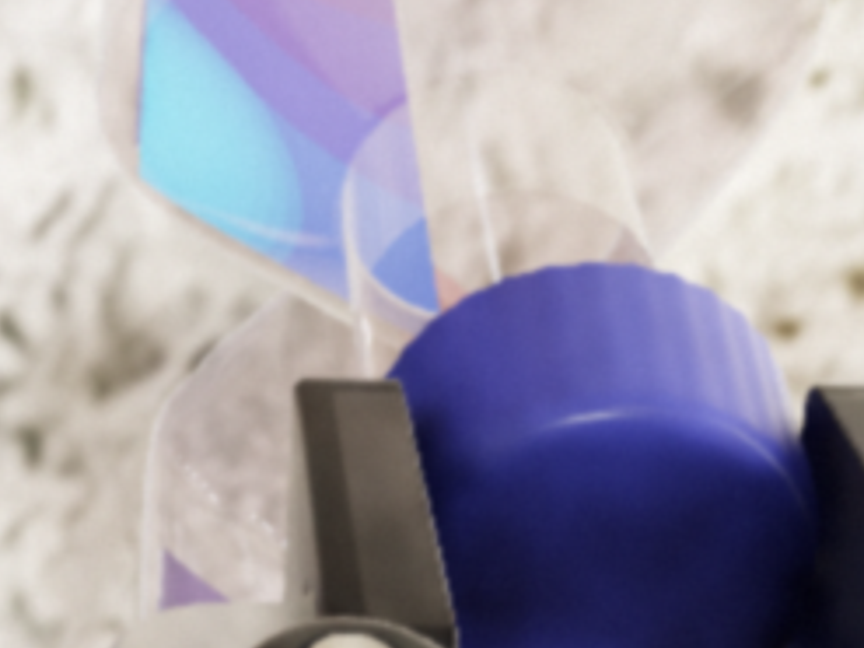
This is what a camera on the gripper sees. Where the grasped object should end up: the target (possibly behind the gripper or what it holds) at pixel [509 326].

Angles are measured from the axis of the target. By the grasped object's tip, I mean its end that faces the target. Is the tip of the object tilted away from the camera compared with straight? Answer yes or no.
no

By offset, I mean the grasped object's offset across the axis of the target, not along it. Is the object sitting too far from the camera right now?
No

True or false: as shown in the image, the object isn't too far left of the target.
True

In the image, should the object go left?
Yes
